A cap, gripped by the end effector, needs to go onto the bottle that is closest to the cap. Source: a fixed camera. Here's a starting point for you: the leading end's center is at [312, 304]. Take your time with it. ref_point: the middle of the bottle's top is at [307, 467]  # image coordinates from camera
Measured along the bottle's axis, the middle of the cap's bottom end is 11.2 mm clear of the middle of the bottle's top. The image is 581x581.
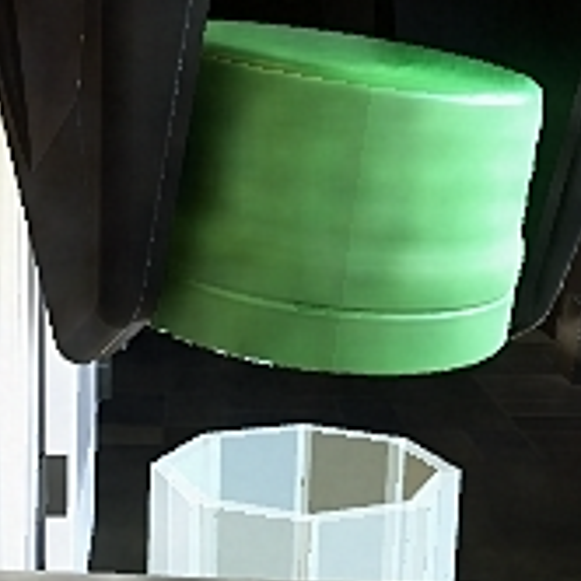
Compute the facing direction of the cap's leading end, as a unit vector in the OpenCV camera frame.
[-0.15, 0.95, 0.27]

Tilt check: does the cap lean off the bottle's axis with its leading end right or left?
left

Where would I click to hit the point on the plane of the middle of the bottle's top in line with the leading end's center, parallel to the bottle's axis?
[306, 468]

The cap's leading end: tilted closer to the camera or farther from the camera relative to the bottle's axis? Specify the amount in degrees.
farther, 6 degrees

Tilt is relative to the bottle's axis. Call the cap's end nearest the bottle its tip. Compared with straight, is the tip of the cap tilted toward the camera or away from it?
The tip is tilted 6° away from the camera.
